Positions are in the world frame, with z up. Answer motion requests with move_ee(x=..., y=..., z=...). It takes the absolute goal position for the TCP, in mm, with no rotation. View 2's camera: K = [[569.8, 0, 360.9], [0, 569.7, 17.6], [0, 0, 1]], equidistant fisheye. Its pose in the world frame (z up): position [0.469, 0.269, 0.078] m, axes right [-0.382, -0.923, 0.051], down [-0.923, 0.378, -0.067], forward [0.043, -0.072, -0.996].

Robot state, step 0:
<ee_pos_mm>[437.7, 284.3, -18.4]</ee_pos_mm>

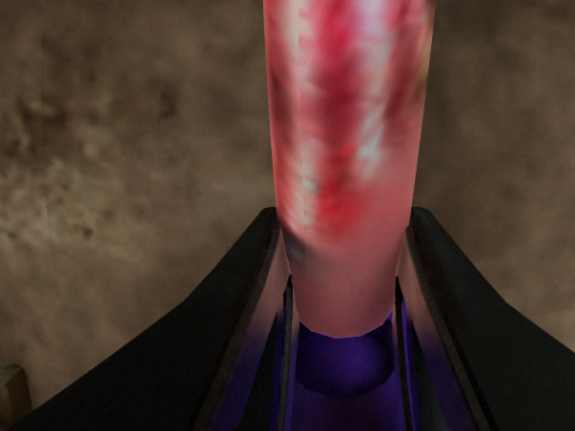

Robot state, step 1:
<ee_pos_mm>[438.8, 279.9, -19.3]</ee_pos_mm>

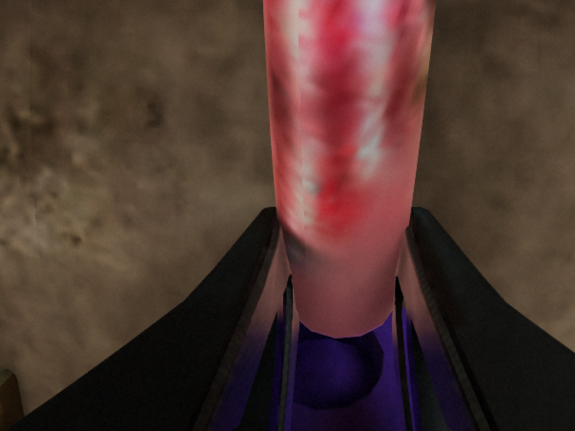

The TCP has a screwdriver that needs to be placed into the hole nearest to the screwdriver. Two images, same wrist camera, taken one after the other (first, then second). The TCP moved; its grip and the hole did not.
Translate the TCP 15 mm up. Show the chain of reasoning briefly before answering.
Now at [438.8, 279.9, -19.3]
Move by [0.0, 0.0, 15.0]
x: 438.8 + 0.0 = 438.8
y: 279.9 + 0.0 = 279.9
z: -19.3 + 15.0 = -4.3
So: move_ee(x=438.8, y=279.9, z=-4.3)
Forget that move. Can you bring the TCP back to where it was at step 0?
move_ee(x=437.7, y=284.3, z=-18.4)
